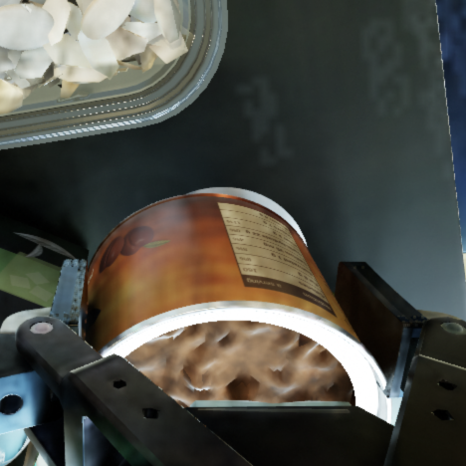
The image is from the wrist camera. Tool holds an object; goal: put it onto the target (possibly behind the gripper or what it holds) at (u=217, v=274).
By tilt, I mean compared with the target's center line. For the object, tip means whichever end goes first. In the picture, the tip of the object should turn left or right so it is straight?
left
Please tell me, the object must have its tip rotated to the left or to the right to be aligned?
To the left.
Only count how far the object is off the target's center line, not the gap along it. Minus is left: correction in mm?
9 mm
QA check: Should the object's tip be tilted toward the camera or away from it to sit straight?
The tip should be tilted 7° away from the camera.
